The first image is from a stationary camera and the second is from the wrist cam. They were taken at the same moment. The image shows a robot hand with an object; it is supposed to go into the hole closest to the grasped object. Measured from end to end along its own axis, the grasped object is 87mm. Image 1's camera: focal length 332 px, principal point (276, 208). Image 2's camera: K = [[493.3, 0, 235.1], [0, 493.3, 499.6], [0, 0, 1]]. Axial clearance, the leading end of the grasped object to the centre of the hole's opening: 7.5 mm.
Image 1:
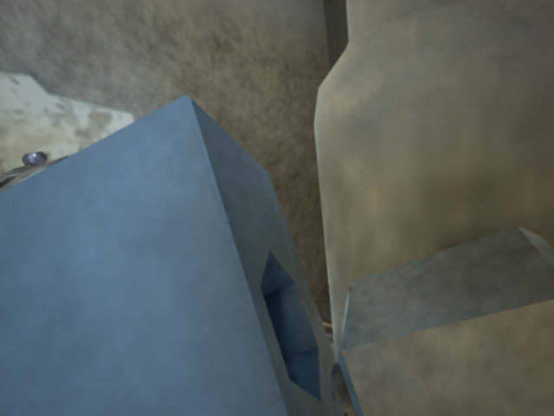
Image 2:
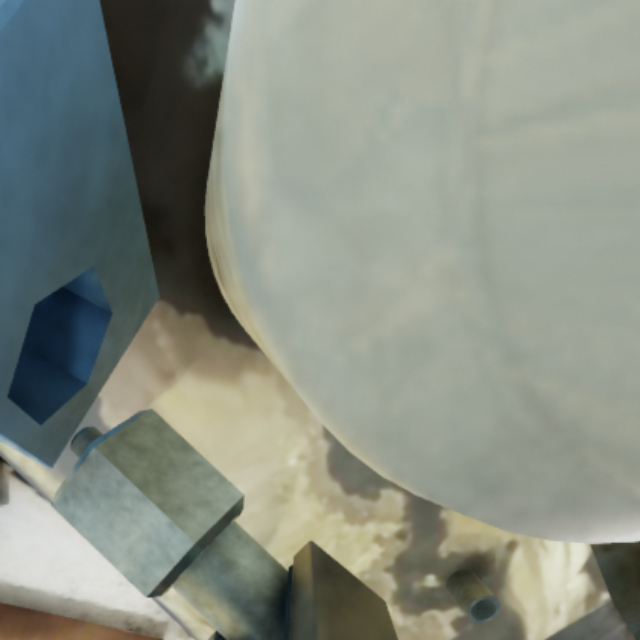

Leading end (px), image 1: (337, 387)
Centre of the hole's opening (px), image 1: (293, 321)
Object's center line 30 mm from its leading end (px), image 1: (515, 354)
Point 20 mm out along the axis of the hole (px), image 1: (373, 293)
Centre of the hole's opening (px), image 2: (65, 350)
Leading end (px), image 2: (80, 436)
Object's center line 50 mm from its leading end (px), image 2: (234, 582)
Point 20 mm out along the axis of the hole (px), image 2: (146, 394)
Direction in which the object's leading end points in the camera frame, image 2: [-0.73, -0.68, 0.05]
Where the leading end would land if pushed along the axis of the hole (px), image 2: (53, 421)
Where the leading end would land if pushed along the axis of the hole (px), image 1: (300, 398)

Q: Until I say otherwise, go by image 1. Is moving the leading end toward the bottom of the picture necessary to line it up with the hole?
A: No

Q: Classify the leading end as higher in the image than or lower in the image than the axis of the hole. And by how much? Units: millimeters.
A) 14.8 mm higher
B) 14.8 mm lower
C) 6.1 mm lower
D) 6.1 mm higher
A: B

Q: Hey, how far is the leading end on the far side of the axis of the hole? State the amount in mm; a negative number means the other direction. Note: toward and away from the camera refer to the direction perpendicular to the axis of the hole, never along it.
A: -11.3

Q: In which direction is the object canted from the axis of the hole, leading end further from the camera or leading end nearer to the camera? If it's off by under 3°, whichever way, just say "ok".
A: Further

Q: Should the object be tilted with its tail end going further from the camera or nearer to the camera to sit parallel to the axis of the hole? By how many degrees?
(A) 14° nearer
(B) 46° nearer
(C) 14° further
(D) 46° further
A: C

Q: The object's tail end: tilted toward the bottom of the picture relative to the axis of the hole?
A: Yes

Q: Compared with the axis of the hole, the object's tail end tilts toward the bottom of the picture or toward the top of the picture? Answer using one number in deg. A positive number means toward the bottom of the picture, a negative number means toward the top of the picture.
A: 3

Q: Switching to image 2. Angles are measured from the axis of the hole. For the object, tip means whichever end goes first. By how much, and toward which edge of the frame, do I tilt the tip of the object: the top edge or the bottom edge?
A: 15° toward the bottom edge

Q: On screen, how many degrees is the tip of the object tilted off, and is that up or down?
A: 15°, up

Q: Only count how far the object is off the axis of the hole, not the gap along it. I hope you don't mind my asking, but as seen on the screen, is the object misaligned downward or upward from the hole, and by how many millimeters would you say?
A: Downward, 15.3 mm

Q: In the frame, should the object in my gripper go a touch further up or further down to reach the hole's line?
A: up
